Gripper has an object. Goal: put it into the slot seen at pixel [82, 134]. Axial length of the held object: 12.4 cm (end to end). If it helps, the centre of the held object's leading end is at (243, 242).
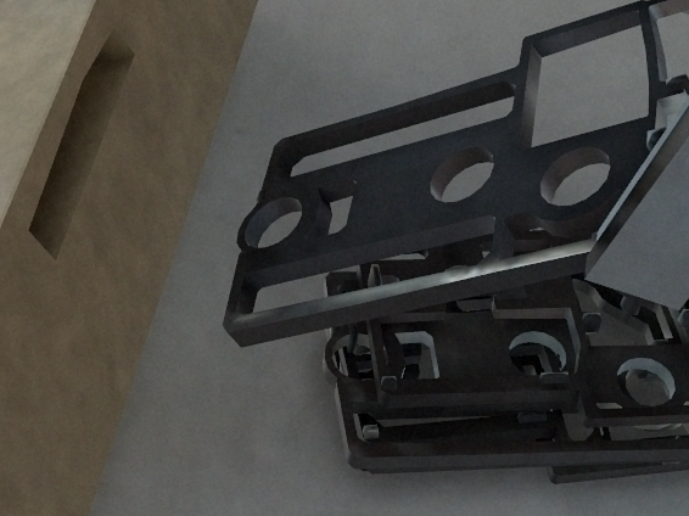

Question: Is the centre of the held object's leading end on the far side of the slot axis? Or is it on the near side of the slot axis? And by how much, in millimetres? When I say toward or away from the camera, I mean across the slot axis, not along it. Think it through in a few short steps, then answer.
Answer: Leading end at (243, 242), slot at (82, 134)
Gap along the axis ≈ 12.3 mm
Pushed straight in, it lands at (175, 256)
Its miss has a component of 62.0 px to the far side
Scale that way ≈ 3.79 px/mm
Offset = 62.0 / 3.79 = 16.4 mm
Final answer: 16.4 mm to the far side
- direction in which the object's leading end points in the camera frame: [-0.78, 0.26, 0.57]
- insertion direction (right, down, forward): [-0.79, 0.22, 0.57]
